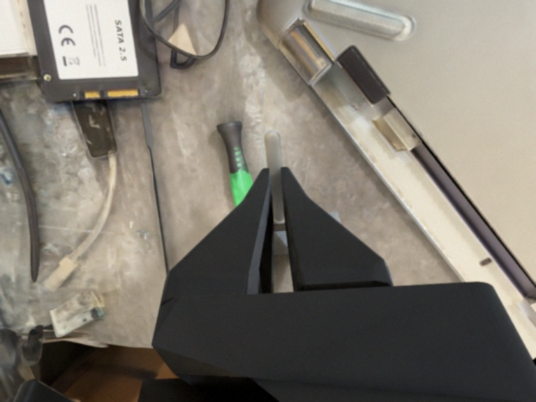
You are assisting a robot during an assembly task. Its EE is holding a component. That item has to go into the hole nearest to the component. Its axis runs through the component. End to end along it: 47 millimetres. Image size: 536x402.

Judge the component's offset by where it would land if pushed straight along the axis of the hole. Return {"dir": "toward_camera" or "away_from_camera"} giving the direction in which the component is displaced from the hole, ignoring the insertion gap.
{"dir": "toward_camera"}
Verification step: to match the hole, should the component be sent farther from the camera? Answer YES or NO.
YES
